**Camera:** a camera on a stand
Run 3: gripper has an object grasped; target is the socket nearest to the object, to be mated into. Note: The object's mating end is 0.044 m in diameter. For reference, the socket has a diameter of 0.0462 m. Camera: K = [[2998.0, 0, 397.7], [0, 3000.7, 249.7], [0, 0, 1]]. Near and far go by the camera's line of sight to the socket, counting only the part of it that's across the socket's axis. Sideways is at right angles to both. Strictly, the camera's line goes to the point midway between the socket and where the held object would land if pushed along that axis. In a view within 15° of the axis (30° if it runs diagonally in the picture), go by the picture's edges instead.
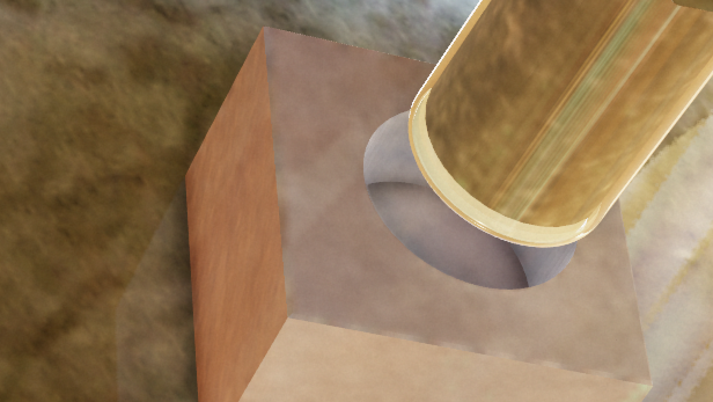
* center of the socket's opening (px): (471, 196)
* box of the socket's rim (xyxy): [364, 107, 578, 289]
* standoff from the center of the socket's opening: 4 mm
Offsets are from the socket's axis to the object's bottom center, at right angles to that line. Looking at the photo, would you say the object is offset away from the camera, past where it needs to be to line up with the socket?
Yes
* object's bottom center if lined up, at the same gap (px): (480, 183)
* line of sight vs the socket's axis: 48°
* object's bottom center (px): (502, 166)
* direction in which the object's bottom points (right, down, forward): [-0.43, 0.61, 0.67]
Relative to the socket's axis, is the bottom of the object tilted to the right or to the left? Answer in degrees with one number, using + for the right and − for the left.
-3
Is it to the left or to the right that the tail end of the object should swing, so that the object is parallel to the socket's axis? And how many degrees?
3° left
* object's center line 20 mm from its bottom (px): (549, 101)
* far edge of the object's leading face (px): (538, 109)
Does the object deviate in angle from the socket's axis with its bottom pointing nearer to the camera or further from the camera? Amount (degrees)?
1° nearer
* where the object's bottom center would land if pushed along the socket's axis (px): (494, 179)
